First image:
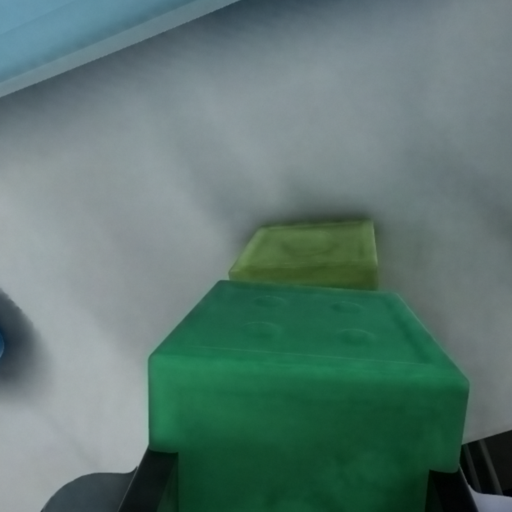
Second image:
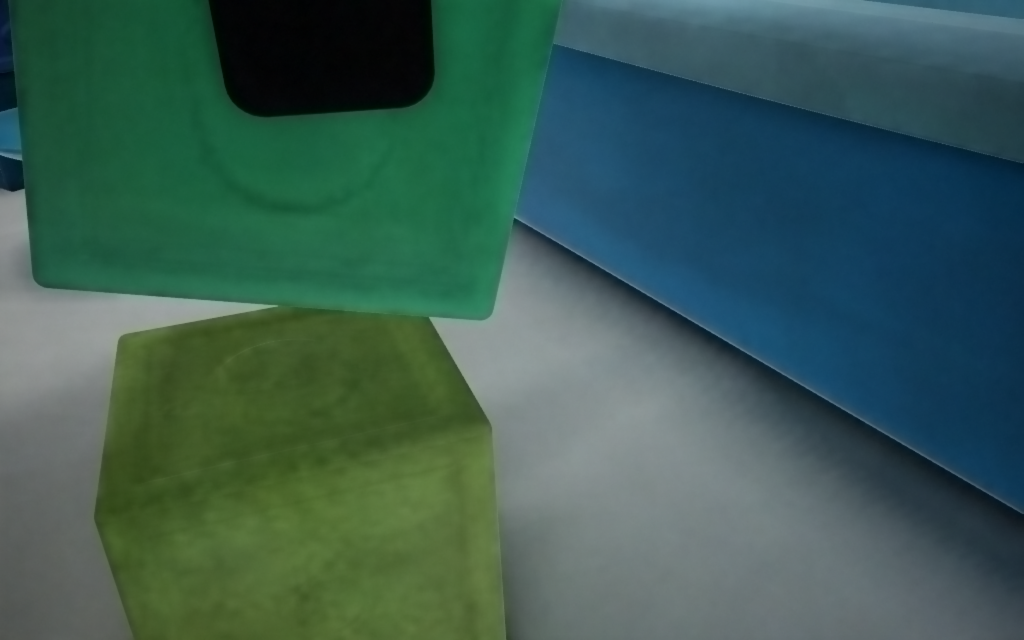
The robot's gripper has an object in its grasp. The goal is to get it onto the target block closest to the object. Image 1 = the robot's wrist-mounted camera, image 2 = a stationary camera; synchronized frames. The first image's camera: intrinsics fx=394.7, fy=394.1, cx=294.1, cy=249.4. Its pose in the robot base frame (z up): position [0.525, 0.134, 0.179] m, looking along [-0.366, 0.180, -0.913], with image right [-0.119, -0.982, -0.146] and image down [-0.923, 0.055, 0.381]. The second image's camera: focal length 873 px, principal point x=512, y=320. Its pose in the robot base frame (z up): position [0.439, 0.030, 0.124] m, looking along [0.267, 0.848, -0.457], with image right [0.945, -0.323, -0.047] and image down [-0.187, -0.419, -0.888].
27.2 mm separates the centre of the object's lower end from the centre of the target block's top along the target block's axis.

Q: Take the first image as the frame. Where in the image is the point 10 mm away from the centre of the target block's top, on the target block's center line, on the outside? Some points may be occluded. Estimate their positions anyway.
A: x=304, y=348

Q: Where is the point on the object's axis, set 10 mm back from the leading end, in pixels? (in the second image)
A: x=293, y=150

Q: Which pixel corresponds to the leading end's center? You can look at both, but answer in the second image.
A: x=288, y=214

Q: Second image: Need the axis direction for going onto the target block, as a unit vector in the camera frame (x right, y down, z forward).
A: [0.05, 0.89, 0.46]

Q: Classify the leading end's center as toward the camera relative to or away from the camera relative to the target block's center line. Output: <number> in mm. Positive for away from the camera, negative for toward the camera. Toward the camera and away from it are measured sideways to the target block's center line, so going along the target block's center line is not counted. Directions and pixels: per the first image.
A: -5.4

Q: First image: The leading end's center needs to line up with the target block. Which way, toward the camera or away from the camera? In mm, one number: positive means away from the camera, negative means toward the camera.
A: 5.4

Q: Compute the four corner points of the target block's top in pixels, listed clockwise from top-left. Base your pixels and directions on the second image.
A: x=115, y=332, x=409, y=279, x=495, y=423, x=89, y=516

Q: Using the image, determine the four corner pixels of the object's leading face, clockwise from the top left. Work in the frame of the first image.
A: x=218, y=278, x=400, y=291, x=381, y=453, x=212, y=440

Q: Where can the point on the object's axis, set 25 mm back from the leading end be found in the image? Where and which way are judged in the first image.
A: x=301, y=416

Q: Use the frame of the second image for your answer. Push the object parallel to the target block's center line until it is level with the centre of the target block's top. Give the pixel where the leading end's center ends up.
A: x=316, y=372

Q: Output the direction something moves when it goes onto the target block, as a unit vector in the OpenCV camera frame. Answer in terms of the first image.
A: [0.15, -0.38, 0.91]

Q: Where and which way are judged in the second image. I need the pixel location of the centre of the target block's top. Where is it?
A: x=284, y=372

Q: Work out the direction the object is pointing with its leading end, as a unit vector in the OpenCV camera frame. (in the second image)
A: [-0.19, 0.84, 0.51]

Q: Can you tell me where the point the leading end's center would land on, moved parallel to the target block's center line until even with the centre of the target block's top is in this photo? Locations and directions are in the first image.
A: x=311, y=321

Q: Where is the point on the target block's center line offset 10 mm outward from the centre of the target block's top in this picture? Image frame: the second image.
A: x=273, y=317

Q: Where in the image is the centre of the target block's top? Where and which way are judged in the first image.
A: x=307, y=332

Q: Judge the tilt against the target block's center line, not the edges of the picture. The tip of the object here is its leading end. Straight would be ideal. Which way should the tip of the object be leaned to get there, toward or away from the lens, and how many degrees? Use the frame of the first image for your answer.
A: Toward the lens, 13°

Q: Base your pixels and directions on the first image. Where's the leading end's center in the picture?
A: x=302, y=369

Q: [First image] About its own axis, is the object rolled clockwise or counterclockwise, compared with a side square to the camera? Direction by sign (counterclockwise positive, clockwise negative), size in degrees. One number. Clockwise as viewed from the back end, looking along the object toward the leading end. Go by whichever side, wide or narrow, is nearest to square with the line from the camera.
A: -3

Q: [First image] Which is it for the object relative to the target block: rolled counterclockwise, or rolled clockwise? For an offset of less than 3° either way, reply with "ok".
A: Clockwise

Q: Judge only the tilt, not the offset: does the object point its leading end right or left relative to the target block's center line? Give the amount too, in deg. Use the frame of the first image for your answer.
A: 4° left

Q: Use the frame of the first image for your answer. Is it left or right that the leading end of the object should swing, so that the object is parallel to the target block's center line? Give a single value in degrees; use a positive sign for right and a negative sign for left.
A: 4

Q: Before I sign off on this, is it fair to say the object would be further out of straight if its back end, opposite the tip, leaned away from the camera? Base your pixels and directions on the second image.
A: No

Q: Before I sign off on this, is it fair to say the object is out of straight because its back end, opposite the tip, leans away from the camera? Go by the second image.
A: No
